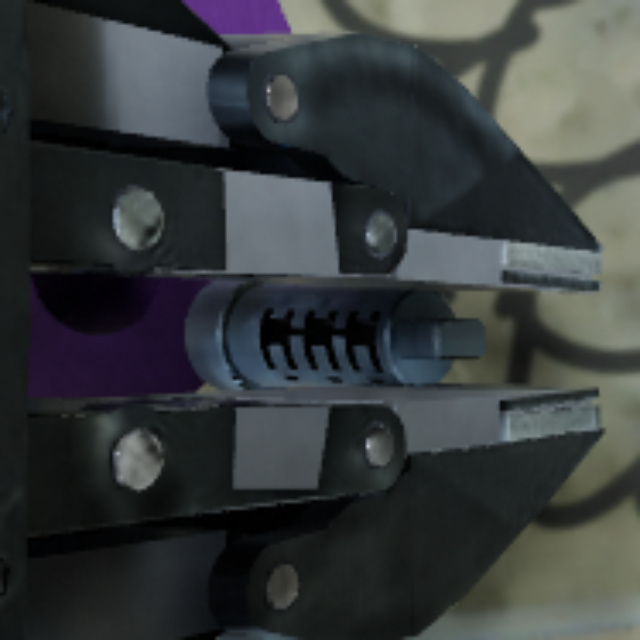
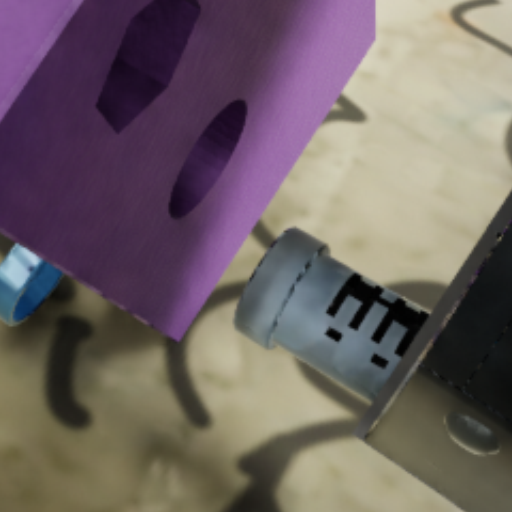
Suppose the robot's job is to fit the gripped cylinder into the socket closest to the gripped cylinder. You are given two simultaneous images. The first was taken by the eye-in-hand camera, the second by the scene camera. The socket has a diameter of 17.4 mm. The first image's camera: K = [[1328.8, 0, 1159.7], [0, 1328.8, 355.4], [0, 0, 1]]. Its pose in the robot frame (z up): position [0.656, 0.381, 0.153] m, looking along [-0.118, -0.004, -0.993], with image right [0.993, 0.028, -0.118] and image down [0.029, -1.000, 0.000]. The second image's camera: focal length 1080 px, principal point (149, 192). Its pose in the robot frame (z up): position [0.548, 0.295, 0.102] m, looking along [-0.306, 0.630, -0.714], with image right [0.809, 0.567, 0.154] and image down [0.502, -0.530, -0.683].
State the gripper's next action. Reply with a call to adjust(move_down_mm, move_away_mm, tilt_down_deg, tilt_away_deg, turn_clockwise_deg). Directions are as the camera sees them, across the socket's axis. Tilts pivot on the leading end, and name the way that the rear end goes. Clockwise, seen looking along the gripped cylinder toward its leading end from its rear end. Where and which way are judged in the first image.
adjust(-8.1, -4.2, 0, 2, 0)
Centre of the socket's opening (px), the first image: (99, 263)
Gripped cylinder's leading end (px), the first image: (234, 334)
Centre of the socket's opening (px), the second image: (208, 160)
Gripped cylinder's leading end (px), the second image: (264, 277)
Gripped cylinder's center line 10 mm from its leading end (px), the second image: (336, 320)
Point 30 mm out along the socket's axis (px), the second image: (418, 285)
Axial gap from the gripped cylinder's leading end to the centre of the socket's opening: 14.3 mm
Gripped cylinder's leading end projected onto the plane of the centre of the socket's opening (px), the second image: (167, 217)
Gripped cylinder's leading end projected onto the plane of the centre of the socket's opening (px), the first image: (129, 331)

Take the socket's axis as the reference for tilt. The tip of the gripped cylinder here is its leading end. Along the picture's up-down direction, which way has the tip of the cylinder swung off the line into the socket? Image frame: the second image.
Downward

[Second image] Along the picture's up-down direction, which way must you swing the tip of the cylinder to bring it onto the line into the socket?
Upward
